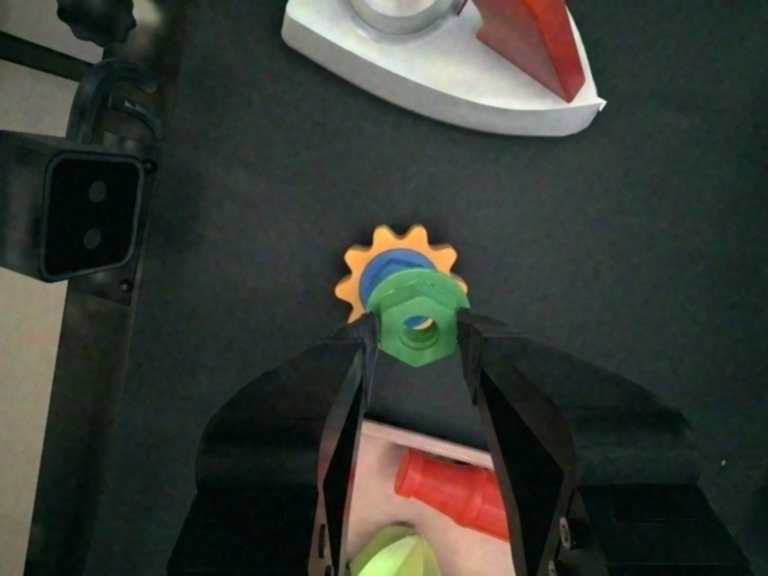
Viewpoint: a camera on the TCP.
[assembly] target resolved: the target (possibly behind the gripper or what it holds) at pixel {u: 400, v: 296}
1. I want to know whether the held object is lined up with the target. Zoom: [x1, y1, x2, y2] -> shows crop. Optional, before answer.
[330, 230, 510, 410]
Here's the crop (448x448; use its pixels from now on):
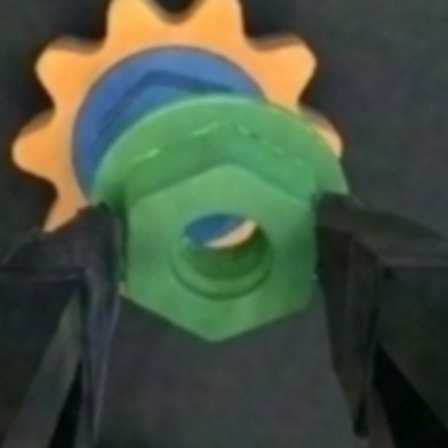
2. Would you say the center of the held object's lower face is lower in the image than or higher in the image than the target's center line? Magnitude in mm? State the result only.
0.8 mm higher
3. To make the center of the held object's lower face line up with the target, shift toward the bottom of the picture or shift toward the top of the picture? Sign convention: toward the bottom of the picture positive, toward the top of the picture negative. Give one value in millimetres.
0.8
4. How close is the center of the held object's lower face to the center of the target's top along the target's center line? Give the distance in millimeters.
Hard to tell from nearly end-on: about 18 to 36 mm. A look from the side would help.
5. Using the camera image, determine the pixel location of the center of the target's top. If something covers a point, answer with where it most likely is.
[175, 165]
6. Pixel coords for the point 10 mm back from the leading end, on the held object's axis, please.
[220, 247]
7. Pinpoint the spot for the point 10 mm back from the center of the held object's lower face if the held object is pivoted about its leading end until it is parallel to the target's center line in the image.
[221, 227]
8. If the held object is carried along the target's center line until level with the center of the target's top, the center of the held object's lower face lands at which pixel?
[211, 161]
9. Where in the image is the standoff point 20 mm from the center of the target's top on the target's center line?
[176, 202]
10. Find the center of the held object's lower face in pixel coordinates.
[217, 205]
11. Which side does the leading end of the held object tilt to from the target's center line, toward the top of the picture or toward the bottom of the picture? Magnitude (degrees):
15.7° up
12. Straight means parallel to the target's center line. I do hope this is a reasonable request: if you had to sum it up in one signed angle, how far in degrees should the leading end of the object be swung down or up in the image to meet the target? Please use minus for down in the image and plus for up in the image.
-15.7°
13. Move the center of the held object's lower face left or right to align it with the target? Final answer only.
Left
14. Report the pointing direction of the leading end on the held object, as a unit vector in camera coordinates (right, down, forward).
[0.03, -0.49, 0.87]
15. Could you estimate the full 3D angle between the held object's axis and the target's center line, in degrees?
15.7
